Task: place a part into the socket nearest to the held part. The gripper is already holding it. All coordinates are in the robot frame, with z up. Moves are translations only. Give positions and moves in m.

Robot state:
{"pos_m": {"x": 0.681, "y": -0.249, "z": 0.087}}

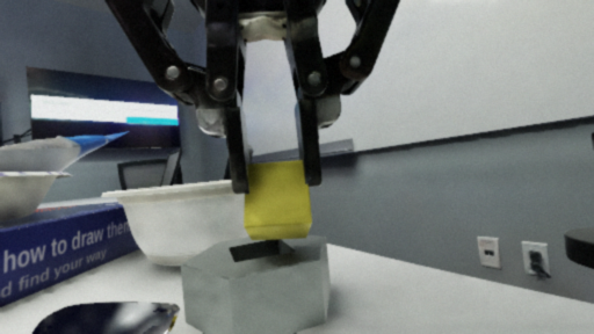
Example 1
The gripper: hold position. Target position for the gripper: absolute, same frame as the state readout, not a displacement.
{"x": 0.681, "y": -0.249, "z": 0.087}
